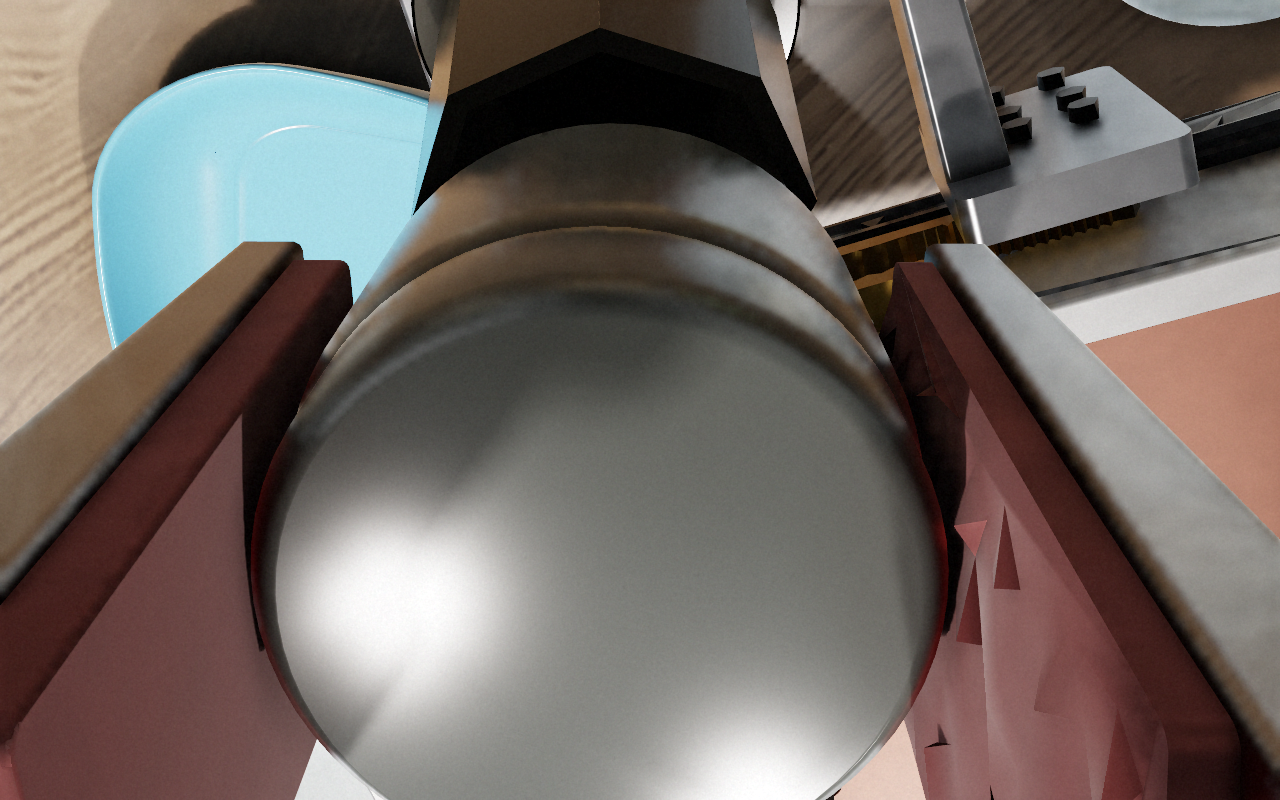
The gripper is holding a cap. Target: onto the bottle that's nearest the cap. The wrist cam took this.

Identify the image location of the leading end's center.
(615, 375)

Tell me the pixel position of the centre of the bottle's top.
(613, 212)

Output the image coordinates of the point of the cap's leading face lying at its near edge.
(610, 123)

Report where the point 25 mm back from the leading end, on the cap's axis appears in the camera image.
(599, 594)

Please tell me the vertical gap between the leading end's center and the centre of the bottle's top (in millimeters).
9 mm

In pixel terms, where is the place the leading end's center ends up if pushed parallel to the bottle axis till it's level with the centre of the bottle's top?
(612, 282)

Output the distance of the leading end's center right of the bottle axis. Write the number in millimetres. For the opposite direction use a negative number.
0

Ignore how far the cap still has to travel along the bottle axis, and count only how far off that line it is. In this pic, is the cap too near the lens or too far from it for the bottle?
Too far

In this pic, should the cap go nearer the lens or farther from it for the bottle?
Nearer

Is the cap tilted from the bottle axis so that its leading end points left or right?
Right

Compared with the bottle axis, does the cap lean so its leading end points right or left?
Right

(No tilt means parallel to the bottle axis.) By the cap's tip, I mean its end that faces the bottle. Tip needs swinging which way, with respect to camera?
Toward the camera.

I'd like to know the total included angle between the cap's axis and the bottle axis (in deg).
22°
